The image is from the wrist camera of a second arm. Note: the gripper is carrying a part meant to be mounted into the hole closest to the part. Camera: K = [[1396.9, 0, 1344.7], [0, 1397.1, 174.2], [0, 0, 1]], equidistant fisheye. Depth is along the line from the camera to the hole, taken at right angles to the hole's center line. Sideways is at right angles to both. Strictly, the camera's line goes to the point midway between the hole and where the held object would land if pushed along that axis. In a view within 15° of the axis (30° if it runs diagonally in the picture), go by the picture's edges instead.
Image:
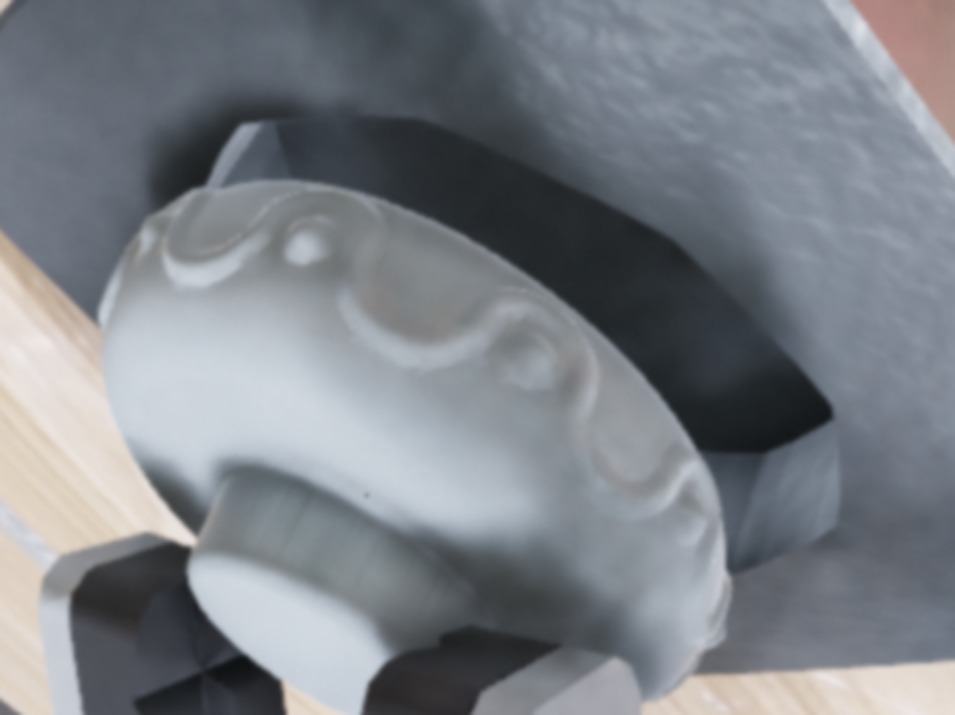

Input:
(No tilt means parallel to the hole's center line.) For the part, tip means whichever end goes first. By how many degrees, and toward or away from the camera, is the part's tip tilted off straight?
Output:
2 degrees, away from the camera.

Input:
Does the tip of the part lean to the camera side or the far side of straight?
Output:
It leans to the far side, by 2°.

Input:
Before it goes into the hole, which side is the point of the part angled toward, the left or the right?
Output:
It's angled toward the right.

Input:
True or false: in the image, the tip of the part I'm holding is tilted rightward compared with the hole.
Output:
True

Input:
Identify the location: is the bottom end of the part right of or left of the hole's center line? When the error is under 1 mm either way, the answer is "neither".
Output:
left

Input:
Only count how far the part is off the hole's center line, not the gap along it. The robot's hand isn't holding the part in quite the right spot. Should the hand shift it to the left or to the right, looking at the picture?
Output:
It should shift it to the right.

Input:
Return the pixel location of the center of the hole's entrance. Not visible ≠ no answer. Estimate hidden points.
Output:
(501, 384)

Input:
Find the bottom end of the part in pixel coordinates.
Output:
(441, 404)

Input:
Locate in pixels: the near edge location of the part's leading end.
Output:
(512, 246)

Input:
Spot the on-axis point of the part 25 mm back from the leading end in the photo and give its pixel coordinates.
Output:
(323, 640)

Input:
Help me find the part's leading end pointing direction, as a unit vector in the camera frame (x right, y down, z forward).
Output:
[0.04, -0.66, 0.75]

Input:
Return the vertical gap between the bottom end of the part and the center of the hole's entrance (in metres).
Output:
0.0032 m

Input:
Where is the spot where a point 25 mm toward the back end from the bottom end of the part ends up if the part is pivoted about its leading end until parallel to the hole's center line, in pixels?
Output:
(336, 651)

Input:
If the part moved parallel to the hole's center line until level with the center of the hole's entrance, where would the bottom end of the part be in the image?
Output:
(455, 375)

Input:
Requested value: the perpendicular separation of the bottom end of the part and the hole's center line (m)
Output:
0.0051 m
